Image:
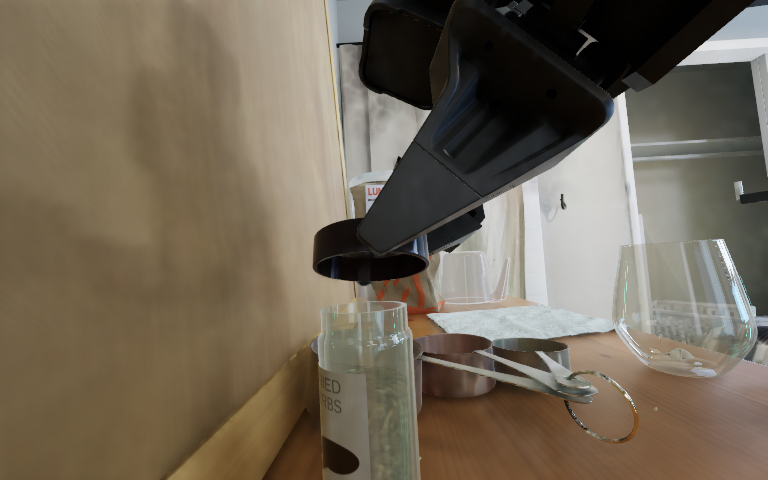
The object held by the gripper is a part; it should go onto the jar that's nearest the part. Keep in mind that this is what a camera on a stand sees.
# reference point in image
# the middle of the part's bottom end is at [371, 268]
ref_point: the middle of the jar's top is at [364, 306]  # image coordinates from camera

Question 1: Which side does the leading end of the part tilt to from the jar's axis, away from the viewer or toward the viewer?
toward
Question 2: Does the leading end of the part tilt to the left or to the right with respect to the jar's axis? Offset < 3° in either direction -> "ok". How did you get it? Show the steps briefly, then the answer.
Leading end at [371, 268]
10 mm back along its center line: [370, 244]
If it were straight, that would be at [370, 242]
The difference has a component of 0.7 px to the right
At about 2.58 px/mm, that's 0.7 / 2.58 = 0.3 mm
Its top leans asin(0.3 / 10) = 2° that way, so its leading end points to the left
Answer: ok
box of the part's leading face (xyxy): [312, 250, 429, 281]
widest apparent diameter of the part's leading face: 117 px
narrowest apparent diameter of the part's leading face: 31 px
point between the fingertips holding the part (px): [361, 266]
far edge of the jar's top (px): [364, 301]
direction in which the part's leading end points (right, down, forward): [0.04, 0.94, -0.35]
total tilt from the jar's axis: 16°
